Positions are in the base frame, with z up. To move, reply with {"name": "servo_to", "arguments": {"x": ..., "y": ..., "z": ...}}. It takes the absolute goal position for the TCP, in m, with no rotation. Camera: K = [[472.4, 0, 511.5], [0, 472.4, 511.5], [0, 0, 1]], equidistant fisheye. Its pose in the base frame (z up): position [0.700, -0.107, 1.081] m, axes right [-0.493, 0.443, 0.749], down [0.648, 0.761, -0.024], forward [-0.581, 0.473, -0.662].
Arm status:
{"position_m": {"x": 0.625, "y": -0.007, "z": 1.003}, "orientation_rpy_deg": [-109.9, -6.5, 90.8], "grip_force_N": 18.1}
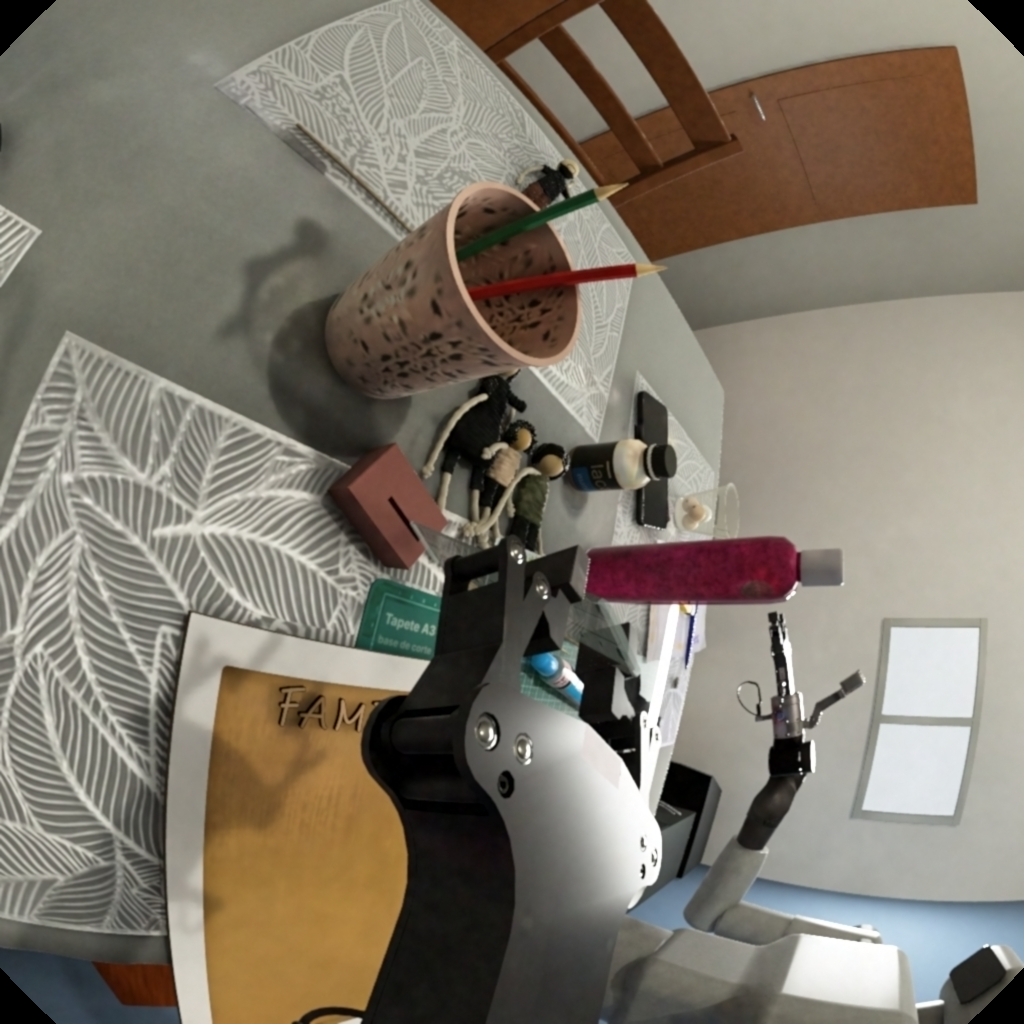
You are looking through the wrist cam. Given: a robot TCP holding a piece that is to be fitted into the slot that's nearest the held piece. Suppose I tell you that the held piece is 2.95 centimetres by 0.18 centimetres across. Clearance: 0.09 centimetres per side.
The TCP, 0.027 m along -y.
{"name": "servo_to", "arguments": {"x": 0.625, "y": -0.034, "z": 1.003}}
